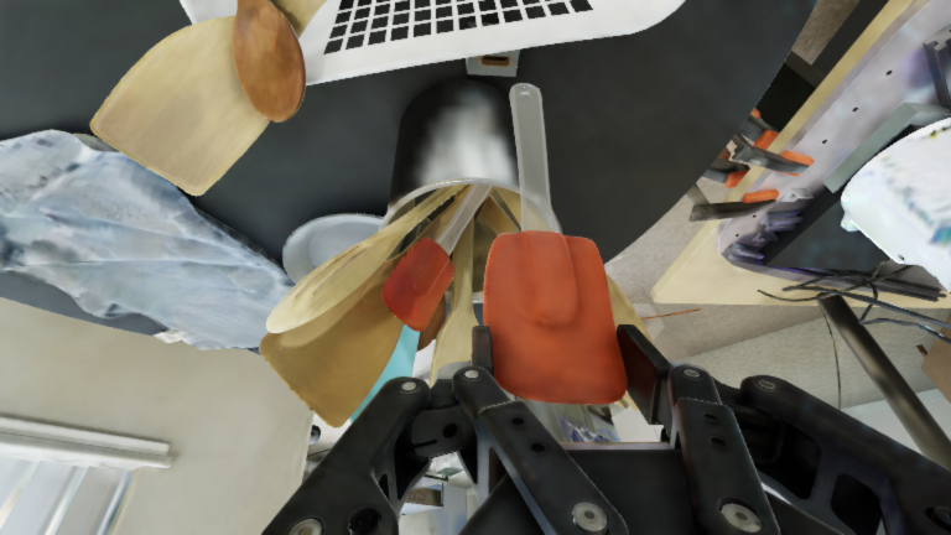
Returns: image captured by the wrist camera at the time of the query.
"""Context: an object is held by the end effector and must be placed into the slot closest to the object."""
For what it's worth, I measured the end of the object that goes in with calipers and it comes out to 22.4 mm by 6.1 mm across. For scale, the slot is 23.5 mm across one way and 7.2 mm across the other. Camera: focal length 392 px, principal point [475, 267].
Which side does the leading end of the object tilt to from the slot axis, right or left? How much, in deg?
4.4° right
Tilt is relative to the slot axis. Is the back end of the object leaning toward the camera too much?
Yes
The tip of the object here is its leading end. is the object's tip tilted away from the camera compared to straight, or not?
yes
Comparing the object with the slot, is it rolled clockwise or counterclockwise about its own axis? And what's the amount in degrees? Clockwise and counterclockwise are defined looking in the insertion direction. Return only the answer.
1.8° counterclockwise
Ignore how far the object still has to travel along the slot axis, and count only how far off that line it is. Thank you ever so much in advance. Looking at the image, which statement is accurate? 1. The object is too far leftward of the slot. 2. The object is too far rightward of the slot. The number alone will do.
2
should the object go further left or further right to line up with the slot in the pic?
further left
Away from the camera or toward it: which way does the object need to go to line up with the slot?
toward
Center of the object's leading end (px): [523, 85]
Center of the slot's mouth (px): [495, 61]
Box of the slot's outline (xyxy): [481, 55, 509, 66]
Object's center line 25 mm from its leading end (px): [525, 101]
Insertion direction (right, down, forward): [-0.07, -0.78, 0.62]
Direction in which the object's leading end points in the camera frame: [0.02, -0.76, 0.64]
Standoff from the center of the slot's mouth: 35.5 mm
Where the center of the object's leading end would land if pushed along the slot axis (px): [517, 64]
